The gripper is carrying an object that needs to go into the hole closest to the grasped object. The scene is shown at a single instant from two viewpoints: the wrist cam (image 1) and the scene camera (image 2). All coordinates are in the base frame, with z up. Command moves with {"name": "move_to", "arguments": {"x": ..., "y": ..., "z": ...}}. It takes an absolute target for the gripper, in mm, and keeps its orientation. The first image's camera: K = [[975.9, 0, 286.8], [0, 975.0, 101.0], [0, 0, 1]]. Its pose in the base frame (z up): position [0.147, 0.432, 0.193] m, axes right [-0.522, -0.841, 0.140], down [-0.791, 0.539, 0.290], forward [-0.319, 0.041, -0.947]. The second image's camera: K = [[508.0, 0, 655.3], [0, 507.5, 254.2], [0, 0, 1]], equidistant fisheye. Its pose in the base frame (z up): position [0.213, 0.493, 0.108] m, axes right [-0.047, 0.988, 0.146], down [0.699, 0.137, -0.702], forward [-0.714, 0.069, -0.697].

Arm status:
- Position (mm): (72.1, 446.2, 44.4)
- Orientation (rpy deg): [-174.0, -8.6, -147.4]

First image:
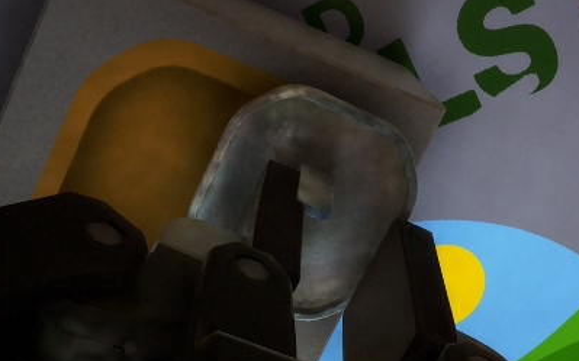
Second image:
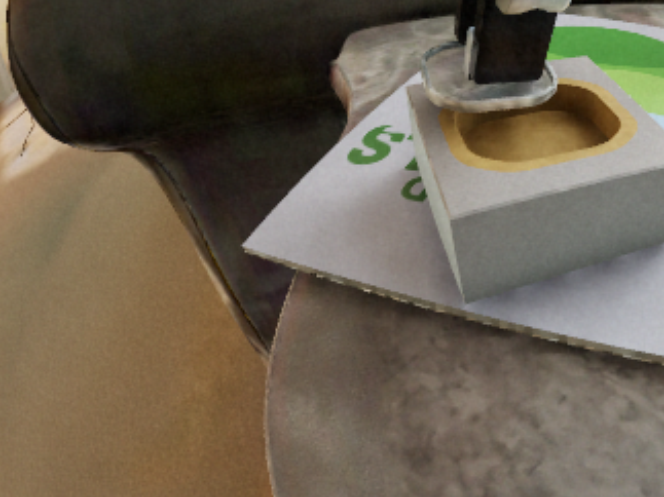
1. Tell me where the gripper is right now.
(72.1, 446.2, 44.4)

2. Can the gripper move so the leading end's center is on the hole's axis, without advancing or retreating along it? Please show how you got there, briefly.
Now at (72.1, 446.2, 44.4)
Move by (9.9, 17.8, 0.0)
x: 72.1 + 9.9 = 82.0
y: 446.2 + 17.8 = 464.0
z: 44.4 + 0.0 = 44.4
=> {"name": "move_to", "arguments": {"x": 82.0, "y": 464.0, "z": 44.4}}
